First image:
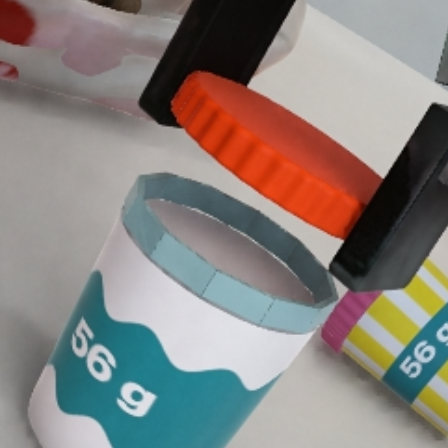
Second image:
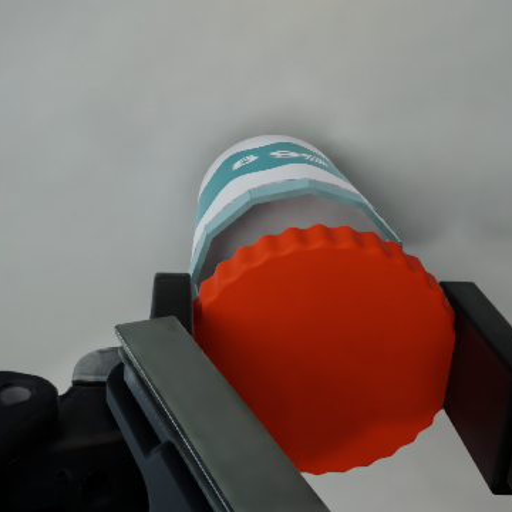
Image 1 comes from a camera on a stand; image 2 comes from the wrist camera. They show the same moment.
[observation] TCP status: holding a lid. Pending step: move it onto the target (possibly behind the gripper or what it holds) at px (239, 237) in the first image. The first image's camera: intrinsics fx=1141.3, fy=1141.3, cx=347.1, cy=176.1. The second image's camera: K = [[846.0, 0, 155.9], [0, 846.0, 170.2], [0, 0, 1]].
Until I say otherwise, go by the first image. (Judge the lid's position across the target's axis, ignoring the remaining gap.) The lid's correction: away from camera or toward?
Toward the camera.
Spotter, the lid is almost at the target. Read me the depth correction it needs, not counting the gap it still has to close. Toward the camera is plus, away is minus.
+4.2 mm
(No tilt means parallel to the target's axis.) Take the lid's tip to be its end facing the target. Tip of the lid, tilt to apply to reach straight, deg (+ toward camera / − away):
-3°
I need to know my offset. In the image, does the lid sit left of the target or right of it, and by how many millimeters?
Right of it, 0.8 mm
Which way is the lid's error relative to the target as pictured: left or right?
Right
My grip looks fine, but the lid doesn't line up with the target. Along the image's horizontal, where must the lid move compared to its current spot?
To the left of it.
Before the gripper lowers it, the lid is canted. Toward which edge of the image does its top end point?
Right
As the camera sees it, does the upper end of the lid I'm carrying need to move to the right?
No
